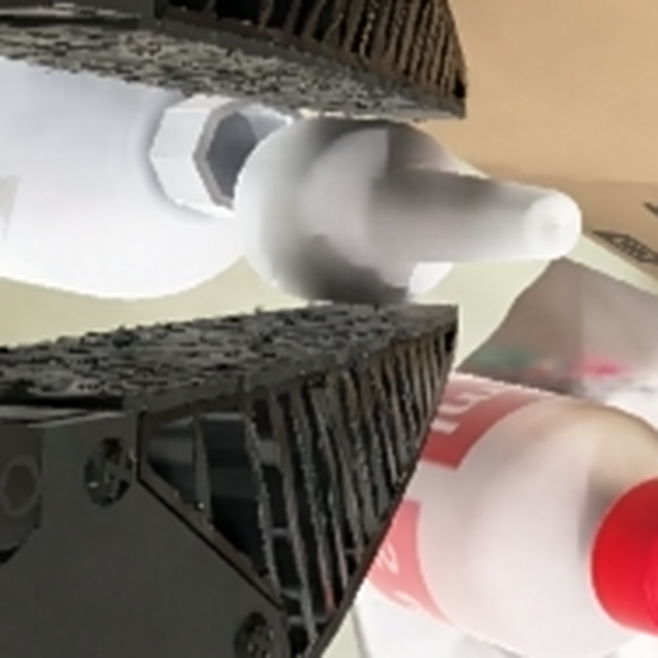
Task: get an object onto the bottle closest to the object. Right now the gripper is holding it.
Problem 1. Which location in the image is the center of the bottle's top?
(257, 156)
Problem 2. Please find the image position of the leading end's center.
(318, 208)
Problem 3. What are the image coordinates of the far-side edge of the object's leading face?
(402, 215)
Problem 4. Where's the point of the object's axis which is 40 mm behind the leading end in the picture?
(543, 223)
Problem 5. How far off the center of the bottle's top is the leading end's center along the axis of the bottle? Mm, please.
22.0 mm
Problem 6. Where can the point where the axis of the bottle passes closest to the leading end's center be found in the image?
(353, 163)
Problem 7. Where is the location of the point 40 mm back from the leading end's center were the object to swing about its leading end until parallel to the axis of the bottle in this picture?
(534, 232)
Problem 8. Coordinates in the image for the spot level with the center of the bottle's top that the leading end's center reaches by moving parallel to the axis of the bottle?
(223, 197)
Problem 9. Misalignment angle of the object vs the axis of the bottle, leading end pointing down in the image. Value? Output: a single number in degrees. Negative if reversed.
1
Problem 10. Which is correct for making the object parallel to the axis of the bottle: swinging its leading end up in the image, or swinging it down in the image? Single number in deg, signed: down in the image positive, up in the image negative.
-1
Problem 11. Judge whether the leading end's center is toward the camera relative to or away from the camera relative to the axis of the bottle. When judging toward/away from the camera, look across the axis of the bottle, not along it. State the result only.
toward
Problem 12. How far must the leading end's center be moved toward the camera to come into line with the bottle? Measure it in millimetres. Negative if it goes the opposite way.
-3.3
